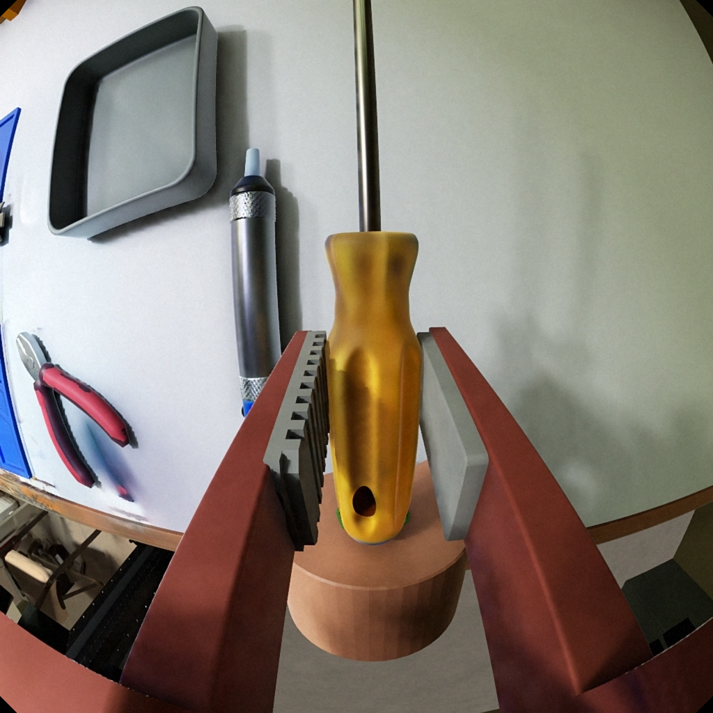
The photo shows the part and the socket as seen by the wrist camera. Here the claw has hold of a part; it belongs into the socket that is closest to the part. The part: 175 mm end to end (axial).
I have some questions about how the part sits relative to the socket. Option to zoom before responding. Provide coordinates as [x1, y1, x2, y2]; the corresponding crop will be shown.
[130, 180, 550, 600]
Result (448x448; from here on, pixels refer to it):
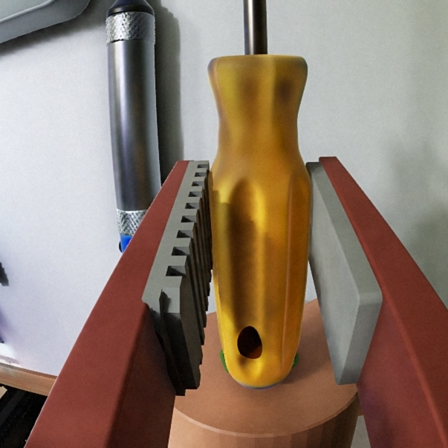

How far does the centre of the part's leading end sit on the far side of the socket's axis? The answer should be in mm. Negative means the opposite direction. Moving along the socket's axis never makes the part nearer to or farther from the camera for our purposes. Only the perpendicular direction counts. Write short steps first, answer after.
Leading end at (259, 374), socket at (259, 355)
Gap along the axis ≈ 2.9 mm
Pushed straight in, it lands at (259, 382)
Its miss has a component of 26.2 px toward the camera
Scale that way ≈ 2.14 px/mm
Offset = 26.2 / 2.14 = 12.2 mm
=> -12.2

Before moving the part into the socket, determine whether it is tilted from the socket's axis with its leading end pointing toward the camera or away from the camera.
away

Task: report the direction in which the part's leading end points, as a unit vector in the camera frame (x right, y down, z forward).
[0.03, 0.95, 0.31]
